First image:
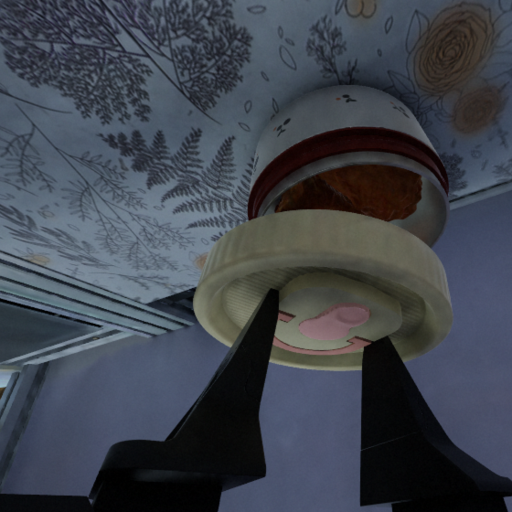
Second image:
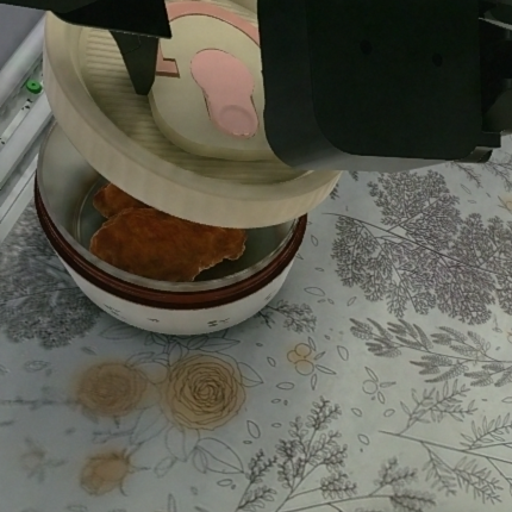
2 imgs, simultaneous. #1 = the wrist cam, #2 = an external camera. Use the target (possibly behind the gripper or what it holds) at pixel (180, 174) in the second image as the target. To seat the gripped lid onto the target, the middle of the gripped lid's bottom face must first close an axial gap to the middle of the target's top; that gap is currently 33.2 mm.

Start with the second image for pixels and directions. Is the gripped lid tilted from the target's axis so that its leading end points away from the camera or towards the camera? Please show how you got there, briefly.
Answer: Leading end at [212, 104]
20 mm back along its center line: [222, 71]
If it were straight, that would be at [212, 70]
The difference has a component of 1.8 px away from the camera
At about 2.08 px/mm, that's 1.8 / 2.08 = 0.9 mm
Its tail end leans asin(0.9 / 20) = 3° that way, so its leading end points towards the camera
So: Towards
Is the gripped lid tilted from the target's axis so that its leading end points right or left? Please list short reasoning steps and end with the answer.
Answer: Leading end at [212, 104]
20 mm back along its center line: [222, 71]
If it were straight, that would be at [212, 70]
The difference has a component of 10.0 px right
At about 2.76 px/mm, that's 10.0 / 2.76 = 3.6 mm
Its tail end leans asin(3.6 / 20) = 10° that way, so its leading end points left
So: Left
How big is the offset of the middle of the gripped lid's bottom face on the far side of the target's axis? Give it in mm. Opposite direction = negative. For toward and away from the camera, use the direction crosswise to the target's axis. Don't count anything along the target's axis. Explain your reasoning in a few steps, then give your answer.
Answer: The second image: leading end at [212, 104], target at [180, 174]
The first image: leading end at [324, 295], target at [352, 240]
Let g be the gap along the axis, d the offset away from the second image's camera, and s the offset to the right in the second image
s ≈ 13.6 mm
In the second image it looks 29.2 mm out along the axis: 0.54 g + 0.84 d - 0.03 s = 29.2
In the first image it looks 25.3 mm out along the axis: 0.81 g + 0.34 d - 0.47 s = 25.3
Solving: g = 33.3 mm, d = 13.8 mm
So: +13.8
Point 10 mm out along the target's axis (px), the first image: [355, 254]
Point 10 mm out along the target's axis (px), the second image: [179, 161]
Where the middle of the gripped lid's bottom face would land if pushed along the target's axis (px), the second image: [211, 151]
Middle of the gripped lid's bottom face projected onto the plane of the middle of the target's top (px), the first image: [319, 244]
